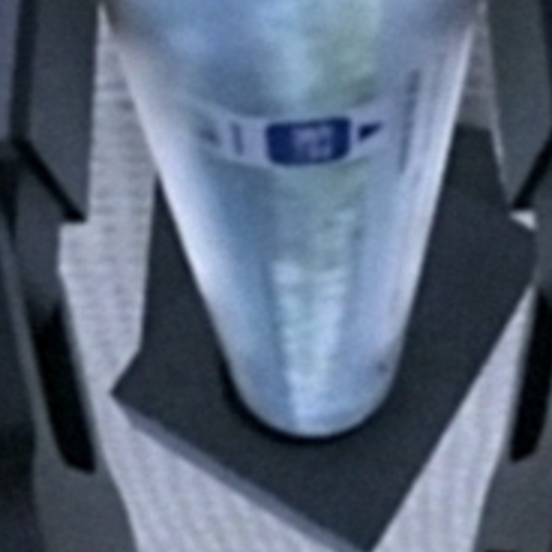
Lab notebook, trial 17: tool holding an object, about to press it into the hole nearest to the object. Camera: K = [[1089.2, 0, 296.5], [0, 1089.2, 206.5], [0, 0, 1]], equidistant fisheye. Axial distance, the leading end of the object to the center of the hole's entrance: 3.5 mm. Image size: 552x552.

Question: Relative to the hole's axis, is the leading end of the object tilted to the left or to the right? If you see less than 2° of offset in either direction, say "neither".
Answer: neither

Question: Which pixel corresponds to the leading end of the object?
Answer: (313,355)

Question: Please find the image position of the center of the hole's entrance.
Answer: (303,359)

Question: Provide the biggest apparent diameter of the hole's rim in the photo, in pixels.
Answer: 177 px

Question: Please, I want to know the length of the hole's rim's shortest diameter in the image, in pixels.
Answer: 170 px

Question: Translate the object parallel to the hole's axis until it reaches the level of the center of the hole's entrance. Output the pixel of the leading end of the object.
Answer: (313,359)
